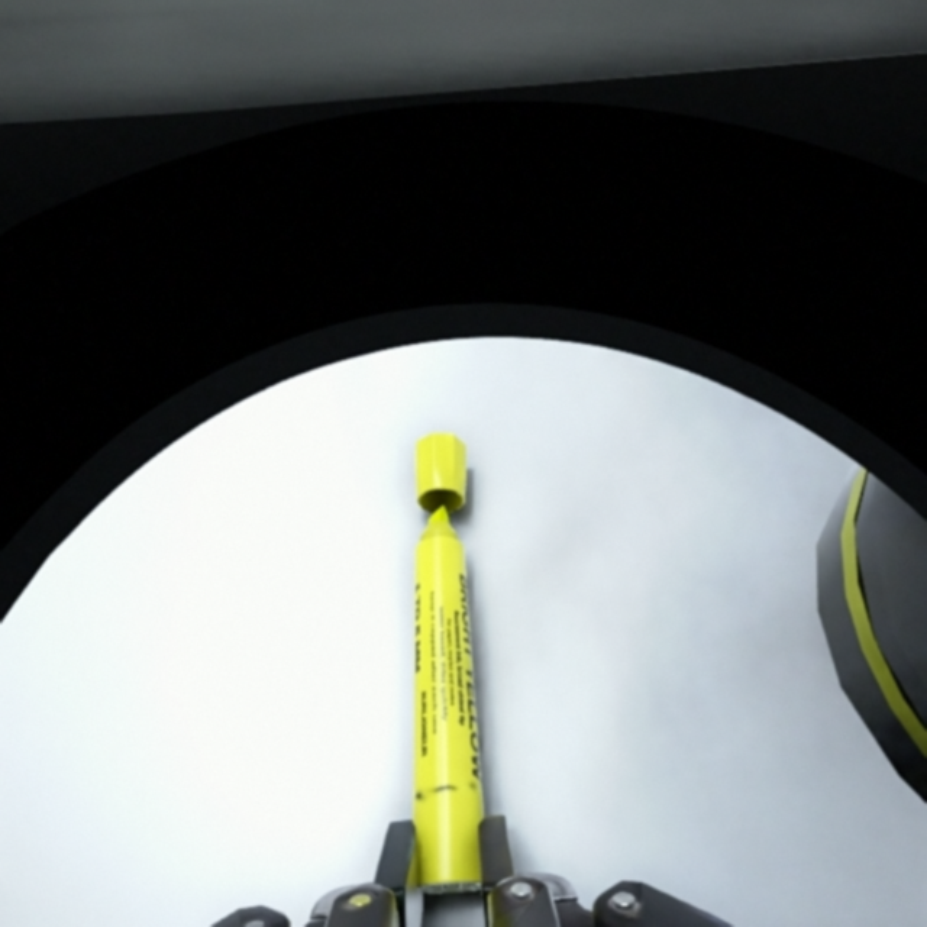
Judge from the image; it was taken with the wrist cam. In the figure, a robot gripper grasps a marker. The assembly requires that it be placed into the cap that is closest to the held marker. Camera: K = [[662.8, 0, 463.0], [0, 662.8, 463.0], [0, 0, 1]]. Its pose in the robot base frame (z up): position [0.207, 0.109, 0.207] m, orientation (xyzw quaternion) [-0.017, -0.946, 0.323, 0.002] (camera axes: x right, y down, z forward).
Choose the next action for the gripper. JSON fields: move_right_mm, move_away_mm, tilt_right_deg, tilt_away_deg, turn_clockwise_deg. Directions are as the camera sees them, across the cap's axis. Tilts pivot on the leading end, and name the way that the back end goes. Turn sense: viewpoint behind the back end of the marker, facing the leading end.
{"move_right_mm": 0.5, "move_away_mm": -0.3, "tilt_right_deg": -1, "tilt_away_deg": 1, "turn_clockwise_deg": 0}
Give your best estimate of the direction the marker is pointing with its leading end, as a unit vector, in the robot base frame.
[0.02, -1.00, -0.01]
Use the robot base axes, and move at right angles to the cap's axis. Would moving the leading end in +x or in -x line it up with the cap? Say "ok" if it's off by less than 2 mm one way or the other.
ok
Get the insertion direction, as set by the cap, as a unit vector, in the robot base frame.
[0.00, -1.00, 0.00]
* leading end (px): [439, 508]
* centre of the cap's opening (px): [440, 501]
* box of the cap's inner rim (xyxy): [419, 489, 462, 513]
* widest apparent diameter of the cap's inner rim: 43 px
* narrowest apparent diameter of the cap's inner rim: 24 px
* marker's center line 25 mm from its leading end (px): [441, 573]
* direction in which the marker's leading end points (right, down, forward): [-0.05, -0.78, 0.62]
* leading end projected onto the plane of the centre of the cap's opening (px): [439, 501]
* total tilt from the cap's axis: 1.3°
